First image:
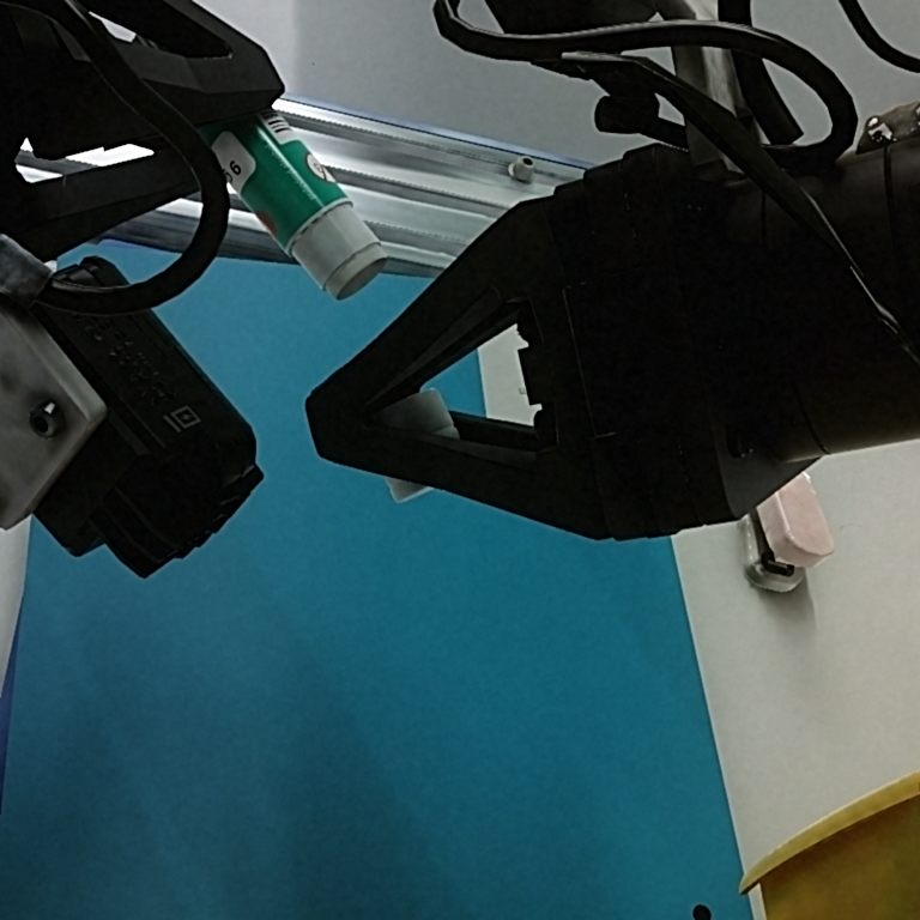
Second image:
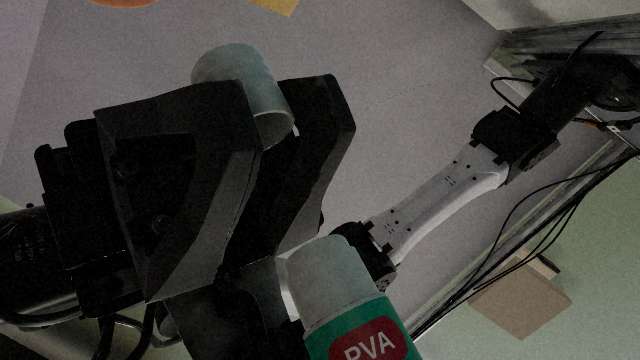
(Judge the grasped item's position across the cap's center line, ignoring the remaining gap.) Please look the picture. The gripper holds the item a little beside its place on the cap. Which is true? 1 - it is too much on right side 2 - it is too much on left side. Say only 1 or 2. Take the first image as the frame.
1
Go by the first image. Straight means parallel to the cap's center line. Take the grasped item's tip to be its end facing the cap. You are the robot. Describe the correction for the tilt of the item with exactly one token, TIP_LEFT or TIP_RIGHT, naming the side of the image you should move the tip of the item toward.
TIP_LEFT
